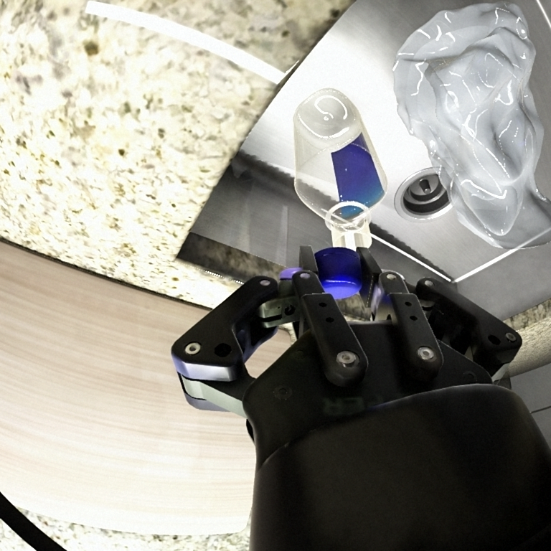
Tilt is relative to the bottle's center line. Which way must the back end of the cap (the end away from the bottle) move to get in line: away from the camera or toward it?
Toward it
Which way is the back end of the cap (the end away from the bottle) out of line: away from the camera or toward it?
Away from the camera
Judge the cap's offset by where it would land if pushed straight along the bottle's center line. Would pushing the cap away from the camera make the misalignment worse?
No
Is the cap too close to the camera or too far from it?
Too close
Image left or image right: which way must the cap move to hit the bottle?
Image right
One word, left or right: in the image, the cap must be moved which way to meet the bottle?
right
